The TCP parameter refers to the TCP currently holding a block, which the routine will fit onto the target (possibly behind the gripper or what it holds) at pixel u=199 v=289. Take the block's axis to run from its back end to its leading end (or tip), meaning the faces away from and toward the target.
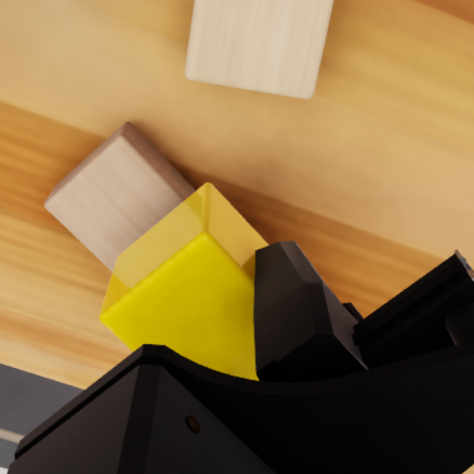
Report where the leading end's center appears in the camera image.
(246, 305)
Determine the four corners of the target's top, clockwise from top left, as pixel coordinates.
(39, 205), (120, 132), (345, 366), (265, 423)
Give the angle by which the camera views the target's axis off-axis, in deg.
28
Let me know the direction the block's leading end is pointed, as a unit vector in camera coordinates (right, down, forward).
[0.00, -0.39, 0.92]
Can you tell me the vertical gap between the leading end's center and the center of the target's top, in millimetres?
15.7
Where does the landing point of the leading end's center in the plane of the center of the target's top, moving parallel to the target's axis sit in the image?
(246, 277)
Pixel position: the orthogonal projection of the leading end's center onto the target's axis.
(196, 318)
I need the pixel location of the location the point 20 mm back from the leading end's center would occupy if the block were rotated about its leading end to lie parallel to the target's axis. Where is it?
(247, 349)
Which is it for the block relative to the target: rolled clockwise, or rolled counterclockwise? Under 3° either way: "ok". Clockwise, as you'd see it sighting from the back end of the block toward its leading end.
ok
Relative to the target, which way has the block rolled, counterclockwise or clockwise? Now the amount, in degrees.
0°
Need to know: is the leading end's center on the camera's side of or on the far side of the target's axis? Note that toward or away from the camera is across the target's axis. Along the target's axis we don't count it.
camera's side
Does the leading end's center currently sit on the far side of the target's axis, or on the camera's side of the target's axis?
camera's side
